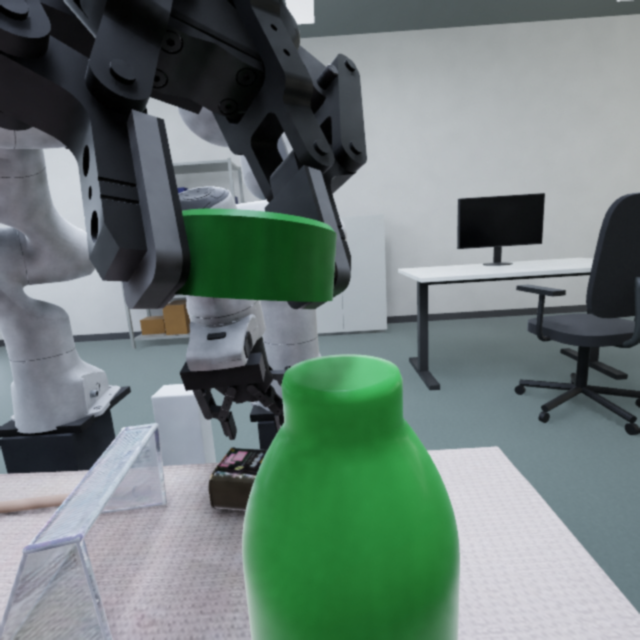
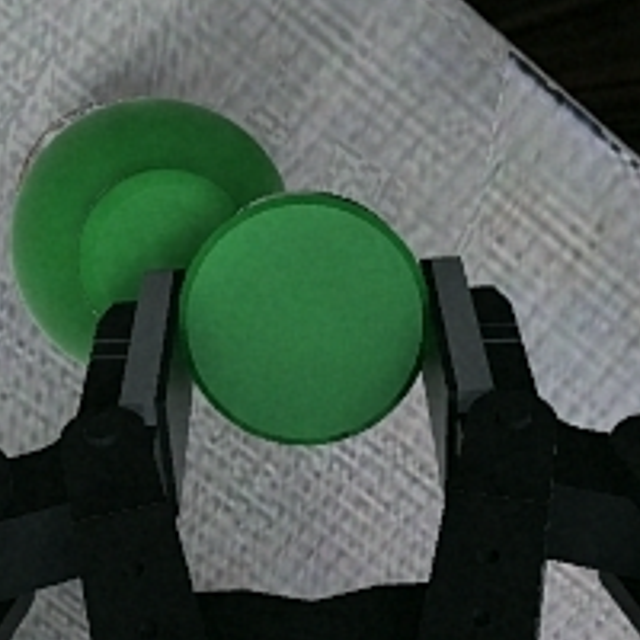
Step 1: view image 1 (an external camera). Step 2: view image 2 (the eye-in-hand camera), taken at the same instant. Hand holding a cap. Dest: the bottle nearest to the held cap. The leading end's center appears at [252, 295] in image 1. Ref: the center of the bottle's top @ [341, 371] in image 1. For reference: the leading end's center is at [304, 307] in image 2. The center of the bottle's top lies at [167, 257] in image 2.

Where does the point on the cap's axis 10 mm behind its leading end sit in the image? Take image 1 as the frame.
[254, 254]
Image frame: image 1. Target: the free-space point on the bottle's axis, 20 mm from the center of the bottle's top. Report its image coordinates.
[337, 301]
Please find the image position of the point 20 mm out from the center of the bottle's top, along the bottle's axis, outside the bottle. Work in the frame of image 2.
[173, 267]
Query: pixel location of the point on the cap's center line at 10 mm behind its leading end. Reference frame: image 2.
[304, 315]
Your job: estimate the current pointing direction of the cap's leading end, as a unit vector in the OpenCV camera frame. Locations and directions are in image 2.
[0.02, -0.05, 1.00]
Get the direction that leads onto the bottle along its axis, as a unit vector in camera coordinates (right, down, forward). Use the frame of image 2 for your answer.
[-0.14, -0.04, 0.99]
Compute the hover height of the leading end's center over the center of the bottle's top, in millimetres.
24.3 mm
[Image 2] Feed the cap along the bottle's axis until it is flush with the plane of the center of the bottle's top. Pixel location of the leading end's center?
[283, 291]
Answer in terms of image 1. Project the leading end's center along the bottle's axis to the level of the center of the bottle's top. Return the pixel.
[261, 387]
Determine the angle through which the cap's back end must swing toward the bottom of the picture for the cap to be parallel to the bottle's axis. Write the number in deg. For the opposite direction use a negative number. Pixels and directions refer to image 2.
-1
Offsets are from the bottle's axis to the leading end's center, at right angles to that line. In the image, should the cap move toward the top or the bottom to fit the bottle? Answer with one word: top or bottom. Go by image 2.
top
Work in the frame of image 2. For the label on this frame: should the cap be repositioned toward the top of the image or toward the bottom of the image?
Top
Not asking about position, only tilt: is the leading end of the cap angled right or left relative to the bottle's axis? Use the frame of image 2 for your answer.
right
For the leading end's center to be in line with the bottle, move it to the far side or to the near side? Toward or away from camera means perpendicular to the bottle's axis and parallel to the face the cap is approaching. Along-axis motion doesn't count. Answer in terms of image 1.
far side
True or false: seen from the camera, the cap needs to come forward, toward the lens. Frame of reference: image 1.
False
